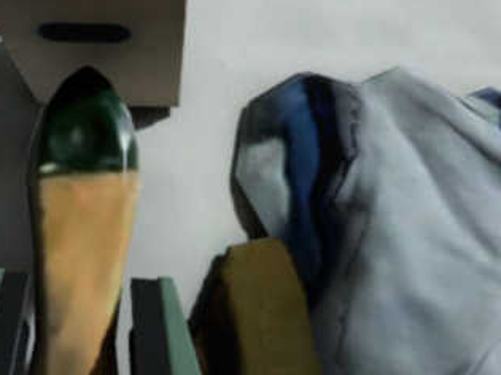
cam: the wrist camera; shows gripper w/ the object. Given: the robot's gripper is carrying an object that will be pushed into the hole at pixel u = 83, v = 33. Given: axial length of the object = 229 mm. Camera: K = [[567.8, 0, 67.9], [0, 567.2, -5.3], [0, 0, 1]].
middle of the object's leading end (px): [87, 68]
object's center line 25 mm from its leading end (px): [84, 139]
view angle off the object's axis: 69.6 deg
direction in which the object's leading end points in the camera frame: [0.06, -0.88, 0.46]
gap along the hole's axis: 4 mm
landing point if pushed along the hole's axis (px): [88, 56]
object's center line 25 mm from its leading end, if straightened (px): [82, 138]
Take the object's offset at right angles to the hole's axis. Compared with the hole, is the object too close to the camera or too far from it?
Too far
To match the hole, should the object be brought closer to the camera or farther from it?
Closer
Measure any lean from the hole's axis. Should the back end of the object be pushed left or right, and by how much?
Left, 1.5°
